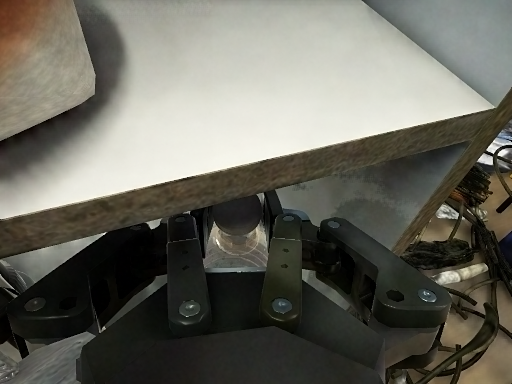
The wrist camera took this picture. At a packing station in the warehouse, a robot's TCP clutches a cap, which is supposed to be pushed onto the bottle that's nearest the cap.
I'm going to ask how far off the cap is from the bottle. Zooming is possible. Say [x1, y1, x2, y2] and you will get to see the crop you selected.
[190, 170, 290, 270]
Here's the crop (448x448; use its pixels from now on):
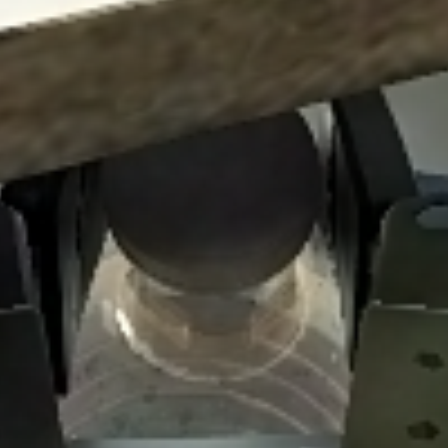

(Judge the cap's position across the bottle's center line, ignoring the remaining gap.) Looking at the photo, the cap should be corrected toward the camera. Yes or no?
Yes

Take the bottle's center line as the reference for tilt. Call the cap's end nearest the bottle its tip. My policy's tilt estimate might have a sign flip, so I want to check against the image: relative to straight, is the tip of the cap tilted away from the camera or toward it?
The tip is tilted away from the camera.

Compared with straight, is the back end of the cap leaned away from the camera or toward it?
Toward the camera

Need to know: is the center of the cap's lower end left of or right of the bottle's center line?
Left
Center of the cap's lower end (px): (212, 195)
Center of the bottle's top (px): (216, 257)
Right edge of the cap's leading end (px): (319, 202)
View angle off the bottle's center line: 34°
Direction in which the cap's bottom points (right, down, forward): [-0.03, 0.43, 0.90]
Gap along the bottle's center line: 0.96 cm
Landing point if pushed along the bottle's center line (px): (208, 239)
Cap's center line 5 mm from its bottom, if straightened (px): (214, 170)
